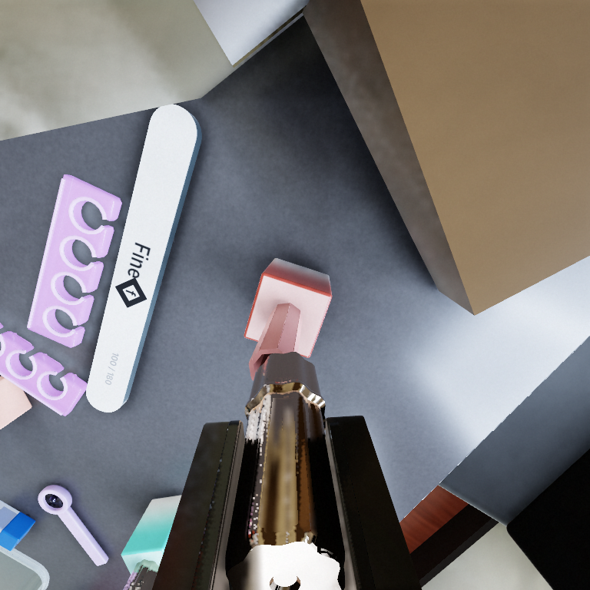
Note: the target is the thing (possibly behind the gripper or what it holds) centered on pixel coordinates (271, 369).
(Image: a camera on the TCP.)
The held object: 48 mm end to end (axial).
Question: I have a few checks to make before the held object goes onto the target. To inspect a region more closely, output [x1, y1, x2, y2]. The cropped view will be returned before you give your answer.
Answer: [140, 340, 390, 590]
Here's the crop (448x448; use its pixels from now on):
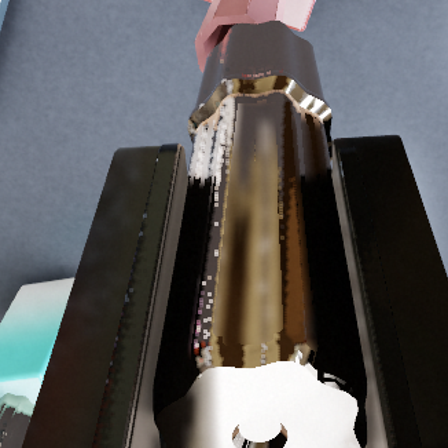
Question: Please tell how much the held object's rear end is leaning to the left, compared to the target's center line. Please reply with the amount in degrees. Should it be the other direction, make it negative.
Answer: -5
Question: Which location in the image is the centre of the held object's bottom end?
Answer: [262, 69]
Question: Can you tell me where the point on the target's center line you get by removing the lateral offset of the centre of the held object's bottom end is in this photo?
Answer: [231, 66]
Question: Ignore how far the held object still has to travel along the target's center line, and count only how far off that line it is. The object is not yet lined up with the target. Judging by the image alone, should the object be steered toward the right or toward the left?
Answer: Toward the left
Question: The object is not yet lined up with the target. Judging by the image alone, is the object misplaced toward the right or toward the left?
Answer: Toward the right
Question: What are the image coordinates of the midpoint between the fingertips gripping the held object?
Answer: [260, 211]
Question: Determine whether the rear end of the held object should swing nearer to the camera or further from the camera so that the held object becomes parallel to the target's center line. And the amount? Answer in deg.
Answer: 0°
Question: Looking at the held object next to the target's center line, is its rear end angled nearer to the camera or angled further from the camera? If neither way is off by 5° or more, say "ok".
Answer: ok
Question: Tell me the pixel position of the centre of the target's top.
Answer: [235, 52]
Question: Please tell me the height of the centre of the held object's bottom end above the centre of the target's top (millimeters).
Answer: 4 mm
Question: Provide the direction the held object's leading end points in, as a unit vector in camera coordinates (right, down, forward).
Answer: [-0.02, -0.29, 0.96]
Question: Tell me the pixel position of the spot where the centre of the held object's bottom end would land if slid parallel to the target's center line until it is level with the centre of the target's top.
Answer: [264, 54]
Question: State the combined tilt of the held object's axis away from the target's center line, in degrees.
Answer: 5°
